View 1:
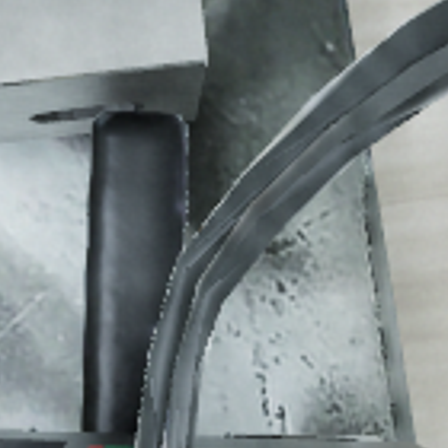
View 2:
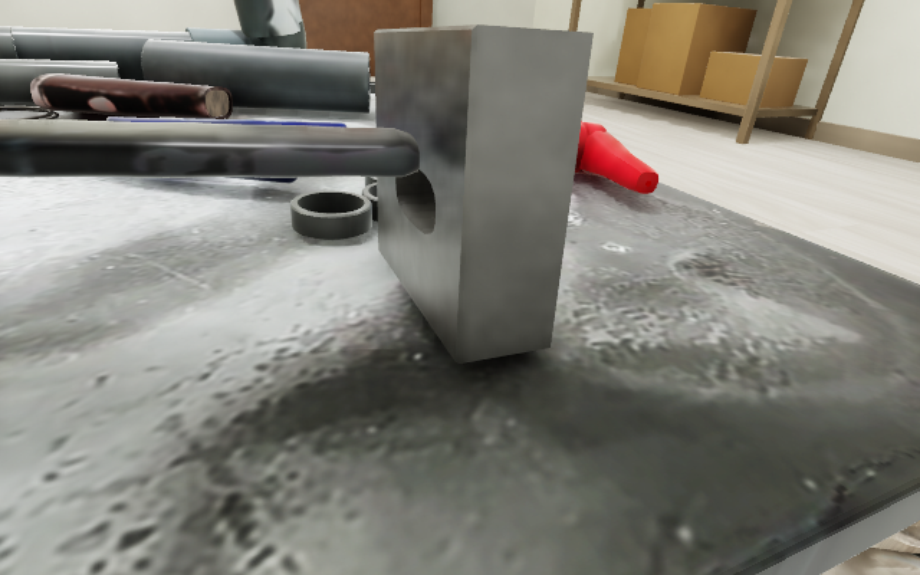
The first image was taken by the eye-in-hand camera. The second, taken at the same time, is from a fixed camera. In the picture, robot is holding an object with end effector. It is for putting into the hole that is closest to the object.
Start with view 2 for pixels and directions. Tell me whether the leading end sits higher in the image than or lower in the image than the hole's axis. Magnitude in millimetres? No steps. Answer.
7.6 mm higher
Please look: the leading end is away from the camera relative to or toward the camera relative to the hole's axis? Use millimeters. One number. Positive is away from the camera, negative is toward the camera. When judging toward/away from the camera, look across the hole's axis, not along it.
-14.1
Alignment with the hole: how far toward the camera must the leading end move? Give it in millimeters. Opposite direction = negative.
-14.1
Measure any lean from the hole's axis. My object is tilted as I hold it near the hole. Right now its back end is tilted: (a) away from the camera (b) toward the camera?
a
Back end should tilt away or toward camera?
toward
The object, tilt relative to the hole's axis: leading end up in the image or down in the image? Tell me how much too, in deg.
2 degrees down
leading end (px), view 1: (140, 111)
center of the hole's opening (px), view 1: (87, 113)
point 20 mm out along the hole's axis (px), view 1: (97, 201)
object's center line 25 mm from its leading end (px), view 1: (136, 230)
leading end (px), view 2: (415, 151)
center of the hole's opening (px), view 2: (413, 195)
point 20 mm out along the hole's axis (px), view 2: (305, 201)
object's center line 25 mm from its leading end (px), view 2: (250, 149)
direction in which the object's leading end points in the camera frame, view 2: [0.97, -0.04, 0.22]
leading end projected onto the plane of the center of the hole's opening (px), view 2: (435, 150)
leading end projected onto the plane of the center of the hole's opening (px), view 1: (138, 95)
